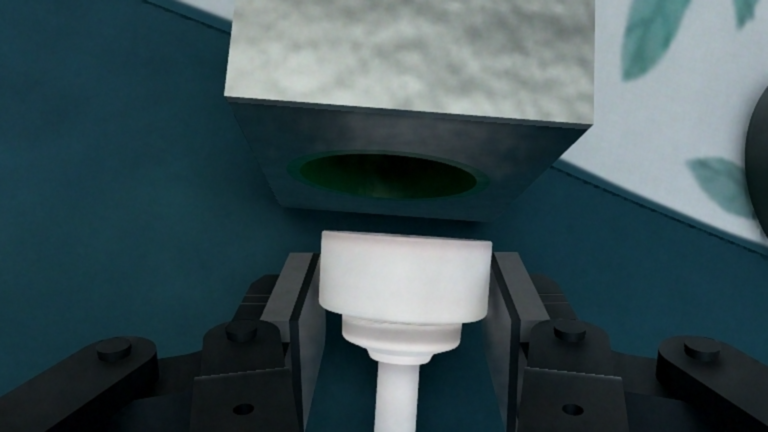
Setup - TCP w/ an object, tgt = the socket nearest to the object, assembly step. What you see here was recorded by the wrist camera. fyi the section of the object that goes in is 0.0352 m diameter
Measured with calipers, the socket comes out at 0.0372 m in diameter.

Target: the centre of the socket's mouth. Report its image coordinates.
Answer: (387, 178)

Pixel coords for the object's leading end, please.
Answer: (406, 235)

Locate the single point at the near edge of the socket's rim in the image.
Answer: (387, 154)

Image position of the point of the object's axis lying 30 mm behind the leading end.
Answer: (398, 380)

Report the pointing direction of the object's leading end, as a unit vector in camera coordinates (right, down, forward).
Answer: [0.06, -1.00, 0.01]

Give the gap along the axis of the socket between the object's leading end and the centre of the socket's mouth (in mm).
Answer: 11.9 mm

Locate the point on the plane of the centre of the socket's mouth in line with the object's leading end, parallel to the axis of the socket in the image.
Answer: (410, 179)

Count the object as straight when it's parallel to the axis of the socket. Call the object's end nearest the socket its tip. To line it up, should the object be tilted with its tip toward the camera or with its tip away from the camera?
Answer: Tilt it 11° with its tip away from the camera.

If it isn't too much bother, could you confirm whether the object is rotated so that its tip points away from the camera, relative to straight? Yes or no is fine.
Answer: No

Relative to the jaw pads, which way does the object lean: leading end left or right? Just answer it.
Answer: right
